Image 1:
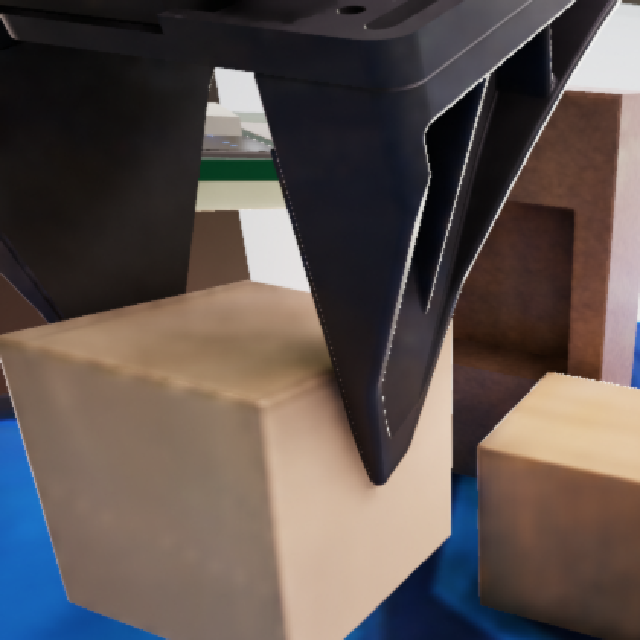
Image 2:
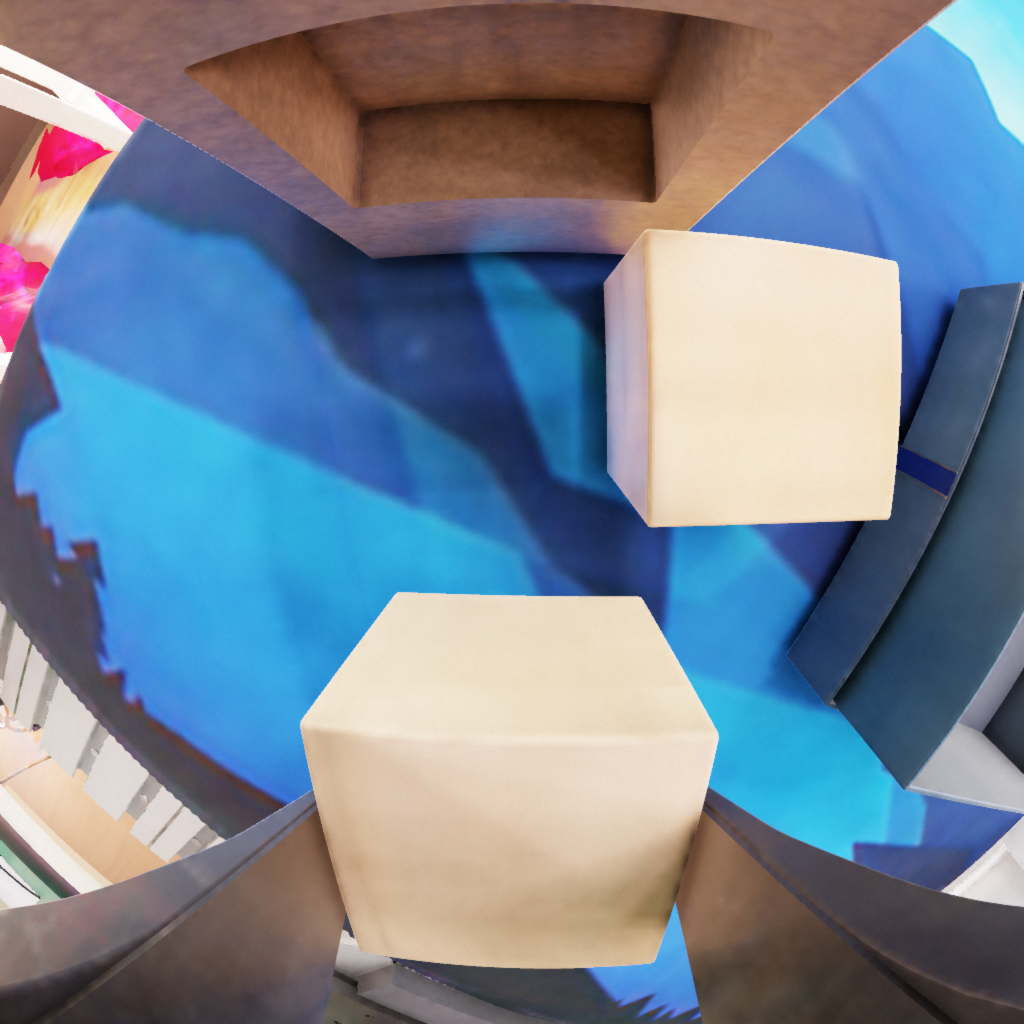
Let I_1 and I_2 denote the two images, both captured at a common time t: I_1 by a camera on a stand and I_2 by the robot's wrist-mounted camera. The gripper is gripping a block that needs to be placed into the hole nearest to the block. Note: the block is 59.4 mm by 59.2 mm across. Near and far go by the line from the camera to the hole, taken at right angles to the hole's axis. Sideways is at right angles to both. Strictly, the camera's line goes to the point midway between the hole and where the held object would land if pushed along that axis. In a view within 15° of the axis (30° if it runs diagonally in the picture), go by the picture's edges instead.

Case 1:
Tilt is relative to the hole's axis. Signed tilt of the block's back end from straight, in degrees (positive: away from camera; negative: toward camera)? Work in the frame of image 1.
-2°
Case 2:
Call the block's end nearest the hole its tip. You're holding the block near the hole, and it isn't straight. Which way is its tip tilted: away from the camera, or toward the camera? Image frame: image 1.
away
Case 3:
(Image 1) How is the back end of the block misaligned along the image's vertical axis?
Tilted up
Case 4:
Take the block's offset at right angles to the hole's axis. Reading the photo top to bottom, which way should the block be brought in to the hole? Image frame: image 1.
Toward the top
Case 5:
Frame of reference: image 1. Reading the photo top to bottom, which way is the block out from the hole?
Toward the bottom
